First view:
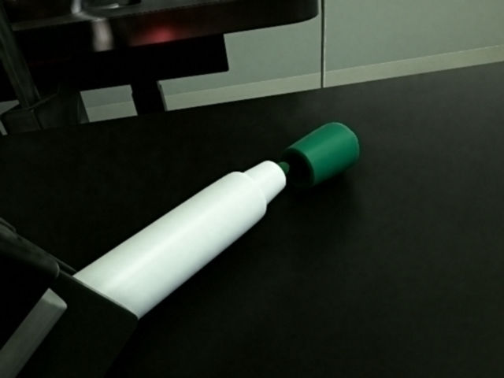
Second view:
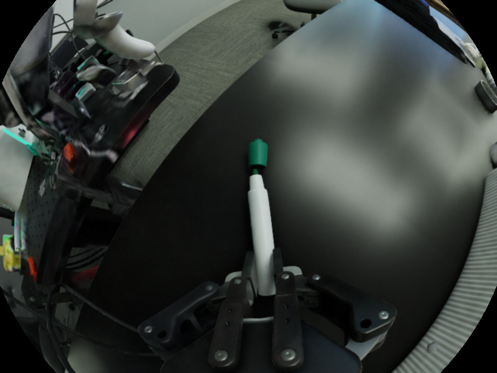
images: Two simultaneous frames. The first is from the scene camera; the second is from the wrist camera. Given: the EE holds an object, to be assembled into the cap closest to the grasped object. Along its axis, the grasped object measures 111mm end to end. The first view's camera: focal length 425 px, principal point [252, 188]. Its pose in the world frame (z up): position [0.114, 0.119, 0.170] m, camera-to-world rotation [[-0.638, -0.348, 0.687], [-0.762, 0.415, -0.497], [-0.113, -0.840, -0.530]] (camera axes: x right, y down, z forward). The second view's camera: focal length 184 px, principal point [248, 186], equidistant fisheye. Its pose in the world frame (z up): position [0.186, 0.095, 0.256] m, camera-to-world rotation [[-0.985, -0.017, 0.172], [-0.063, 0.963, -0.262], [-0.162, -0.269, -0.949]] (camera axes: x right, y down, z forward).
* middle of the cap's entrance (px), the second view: [257, 167]
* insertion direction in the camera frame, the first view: [0.76, -0.43, 0.49]
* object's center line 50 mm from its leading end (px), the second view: [261, 223]
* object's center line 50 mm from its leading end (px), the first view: [175, 247]
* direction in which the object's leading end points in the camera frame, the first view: [0.65, -0.47, 0.60]
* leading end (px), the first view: [285, 166]

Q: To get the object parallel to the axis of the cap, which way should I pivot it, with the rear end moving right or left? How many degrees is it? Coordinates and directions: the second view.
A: left, 9 degrees
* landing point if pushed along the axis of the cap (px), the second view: [254, 166]
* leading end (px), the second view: [254, 169]
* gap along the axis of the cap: 2.6 mm
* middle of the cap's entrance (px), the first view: [296, 169]
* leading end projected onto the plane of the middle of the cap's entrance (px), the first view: [291, 163]

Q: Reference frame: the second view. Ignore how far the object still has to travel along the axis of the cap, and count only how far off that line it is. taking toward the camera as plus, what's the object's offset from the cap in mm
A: +1.4 mm

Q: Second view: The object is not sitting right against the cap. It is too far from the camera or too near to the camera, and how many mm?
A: Too near to the camera, by 1.4 mm.
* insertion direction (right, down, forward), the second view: [0.06, -0.97, 0.25]
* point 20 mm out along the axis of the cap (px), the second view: [256, 188]

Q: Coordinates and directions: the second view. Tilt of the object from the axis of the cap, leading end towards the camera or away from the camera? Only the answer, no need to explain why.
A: away
